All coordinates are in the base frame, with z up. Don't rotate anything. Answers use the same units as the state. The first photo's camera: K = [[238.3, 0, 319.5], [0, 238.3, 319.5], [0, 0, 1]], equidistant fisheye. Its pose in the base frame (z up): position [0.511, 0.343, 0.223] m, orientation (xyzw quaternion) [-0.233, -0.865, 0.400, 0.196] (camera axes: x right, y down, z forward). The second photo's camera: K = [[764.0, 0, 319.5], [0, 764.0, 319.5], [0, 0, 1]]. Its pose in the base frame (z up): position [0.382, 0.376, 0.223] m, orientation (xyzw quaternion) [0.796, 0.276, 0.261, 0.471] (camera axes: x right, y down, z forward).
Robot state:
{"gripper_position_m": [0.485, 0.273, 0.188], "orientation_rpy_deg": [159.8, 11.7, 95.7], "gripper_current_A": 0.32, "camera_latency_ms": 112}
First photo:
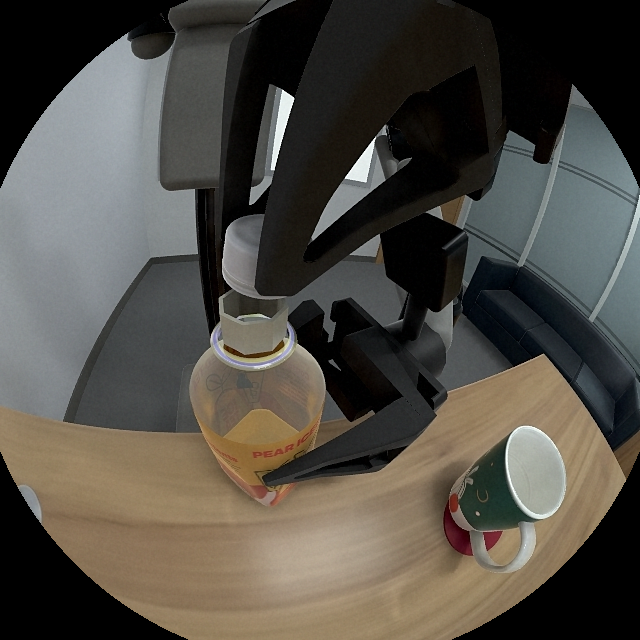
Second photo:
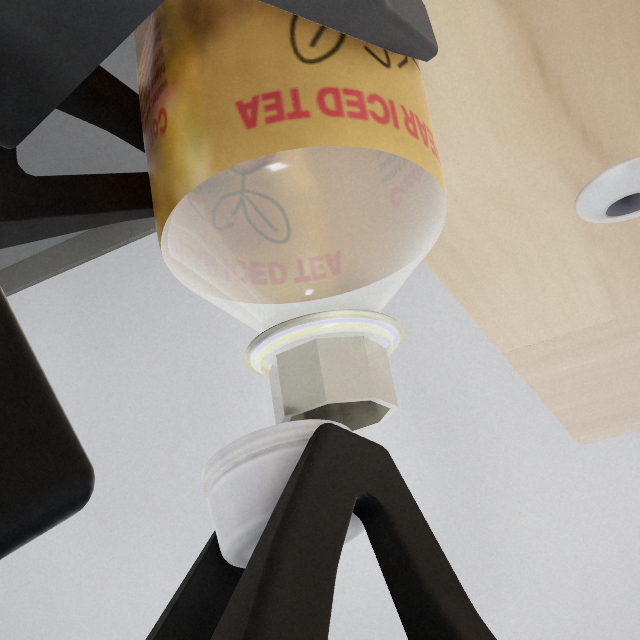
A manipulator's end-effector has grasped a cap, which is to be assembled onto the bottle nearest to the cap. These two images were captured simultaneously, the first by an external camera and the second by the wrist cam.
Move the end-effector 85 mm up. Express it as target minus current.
[0.000, 0.000, 0.085]
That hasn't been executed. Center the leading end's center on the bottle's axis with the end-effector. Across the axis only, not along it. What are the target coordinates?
[0.493, 0.282, 0.188]
